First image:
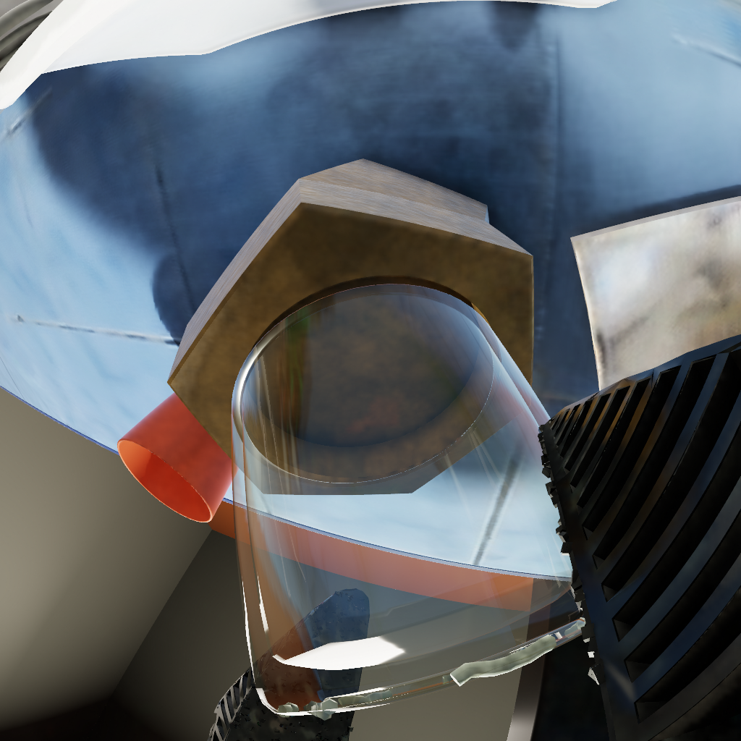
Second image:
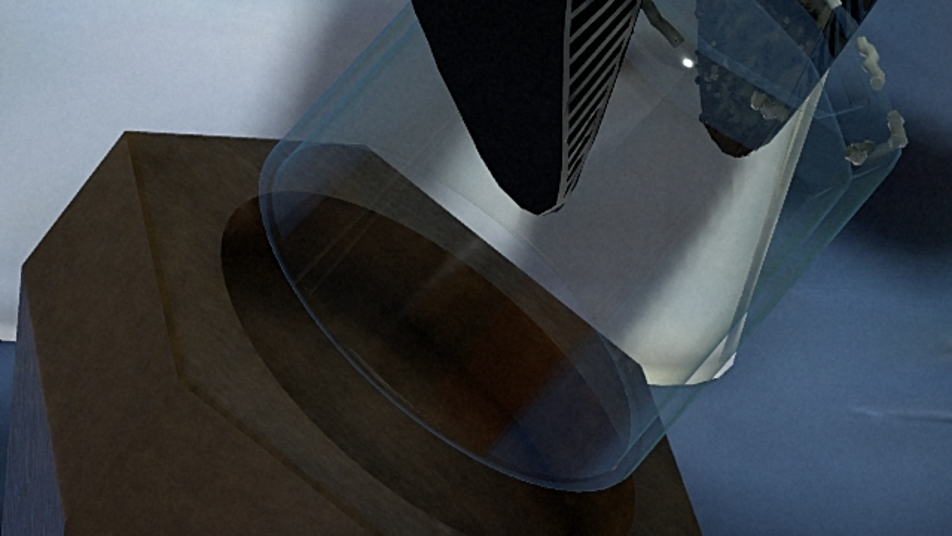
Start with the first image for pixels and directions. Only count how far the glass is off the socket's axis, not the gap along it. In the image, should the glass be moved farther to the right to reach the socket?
Yes

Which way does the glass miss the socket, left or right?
left

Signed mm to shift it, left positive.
-1.2 mm

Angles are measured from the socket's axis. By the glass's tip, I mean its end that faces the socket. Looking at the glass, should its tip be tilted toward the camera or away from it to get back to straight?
away

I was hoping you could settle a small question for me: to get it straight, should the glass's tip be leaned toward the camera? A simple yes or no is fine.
No

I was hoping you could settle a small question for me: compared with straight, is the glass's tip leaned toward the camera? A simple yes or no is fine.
Yes

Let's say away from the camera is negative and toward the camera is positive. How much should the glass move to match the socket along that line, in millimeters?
-5.1 mm

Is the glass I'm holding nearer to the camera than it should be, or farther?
It's nearer than it should be.

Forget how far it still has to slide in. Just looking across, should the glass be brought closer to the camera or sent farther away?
farther away
